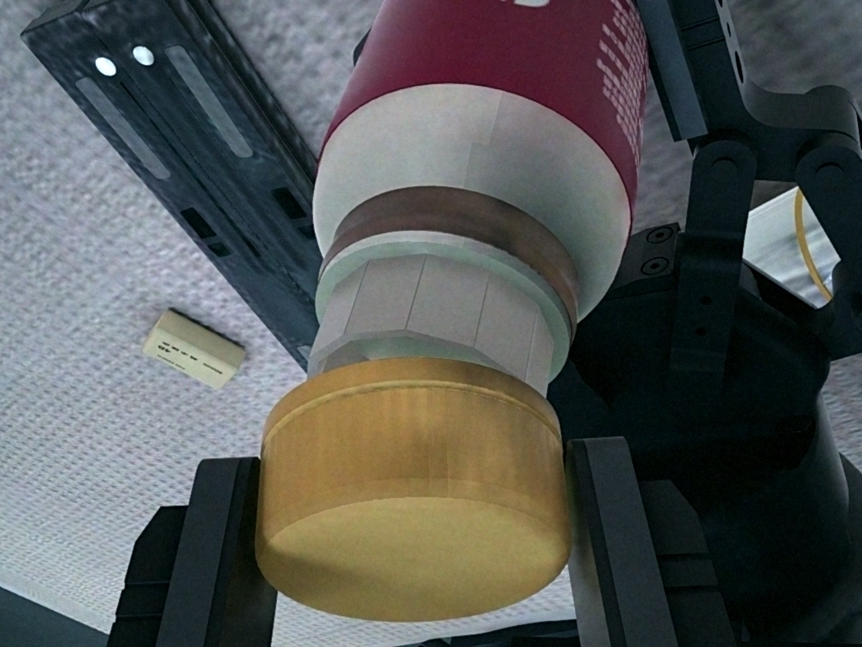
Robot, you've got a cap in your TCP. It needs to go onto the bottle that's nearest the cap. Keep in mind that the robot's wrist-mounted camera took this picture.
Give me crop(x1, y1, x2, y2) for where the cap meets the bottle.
crop(230, 187, 690, 647)
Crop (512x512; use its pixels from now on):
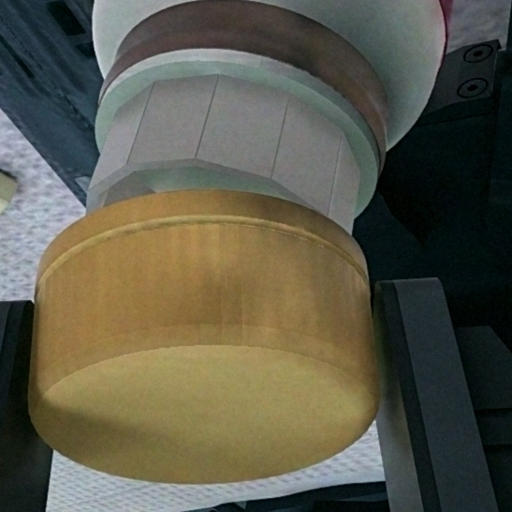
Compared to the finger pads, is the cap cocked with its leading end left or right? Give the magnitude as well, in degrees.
0.0°
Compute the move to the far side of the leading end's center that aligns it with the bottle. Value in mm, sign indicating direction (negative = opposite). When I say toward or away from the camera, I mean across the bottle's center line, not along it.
0.8
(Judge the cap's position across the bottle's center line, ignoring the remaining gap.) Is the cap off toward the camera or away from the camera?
toward the camera
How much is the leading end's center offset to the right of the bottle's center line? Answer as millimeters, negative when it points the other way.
0.1
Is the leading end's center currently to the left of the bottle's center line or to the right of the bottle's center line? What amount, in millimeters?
0.1 mm right
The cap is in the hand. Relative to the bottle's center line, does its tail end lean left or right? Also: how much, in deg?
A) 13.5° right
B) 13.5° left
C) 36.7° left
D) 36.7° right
A
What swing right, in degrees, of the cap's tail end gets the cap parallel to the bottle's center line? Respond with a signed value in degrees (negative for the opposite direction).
-13.5
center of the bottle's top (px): (211, 243)
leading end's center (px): (202, 283)
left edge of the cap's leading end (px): (36, 275)
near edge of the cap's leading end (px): (226, 187)
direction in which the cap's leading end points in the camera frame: [-0.03, -0.79, 0.61]
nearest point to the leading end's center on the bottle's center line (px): (200, 286)
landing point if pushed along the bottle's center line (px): (213, 240)
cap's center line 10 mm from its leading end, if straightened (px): (183, 356)
